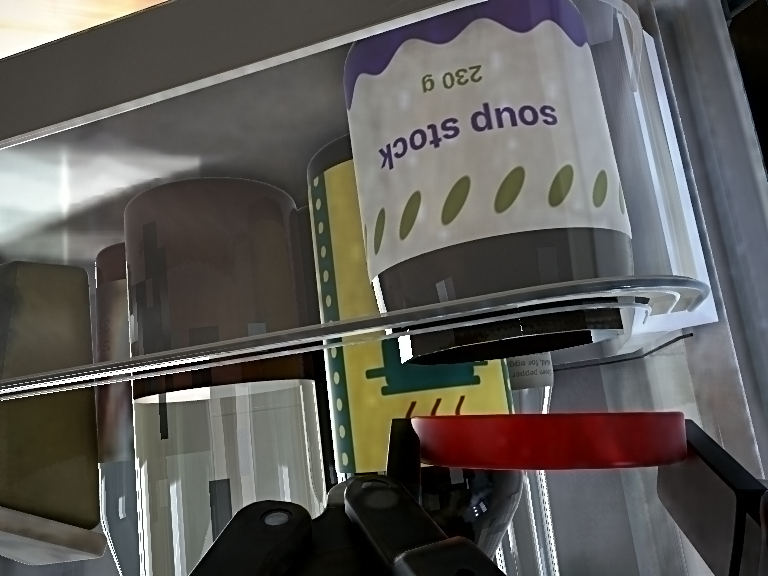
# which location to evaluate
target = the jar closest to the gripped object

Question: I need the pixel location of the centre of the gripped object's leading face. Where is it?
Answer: (540, 414)
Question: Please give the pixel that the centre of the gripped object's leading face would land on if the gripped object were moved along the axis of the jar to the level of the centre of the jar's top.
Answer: (530, 346)
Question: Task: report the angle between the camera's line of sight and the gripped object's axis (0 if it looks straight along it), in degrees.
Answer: 90°
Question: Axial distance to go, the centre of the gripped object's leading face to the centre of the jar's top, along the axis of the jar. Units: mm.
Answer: 16.8 mm
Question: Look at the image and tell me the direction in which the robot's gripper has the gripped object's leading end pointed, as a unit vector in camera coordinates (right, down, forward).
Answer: [-0.02, -0.98, 0.20]
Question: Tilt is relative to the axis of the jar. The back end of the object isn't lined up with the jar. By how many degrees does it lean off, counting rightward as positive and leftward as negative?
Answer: -5°
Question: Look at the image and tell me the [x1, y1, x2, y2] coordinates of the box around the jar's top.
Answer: [403, 330, 625, 365]
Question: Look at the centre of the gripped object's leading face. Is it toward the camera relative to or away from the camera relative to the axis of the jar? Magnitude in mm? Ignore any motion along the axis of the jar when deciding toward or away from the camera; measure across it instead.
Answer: Hard to tell from this view: probably between 10.0 mm toward and 2.0 mm away. A closer look or another angle would help.
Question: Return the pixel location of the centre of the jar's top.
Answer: (511, 350)
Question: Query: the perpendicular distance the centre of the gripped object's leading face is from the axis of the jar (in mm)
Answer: 6.5 mm
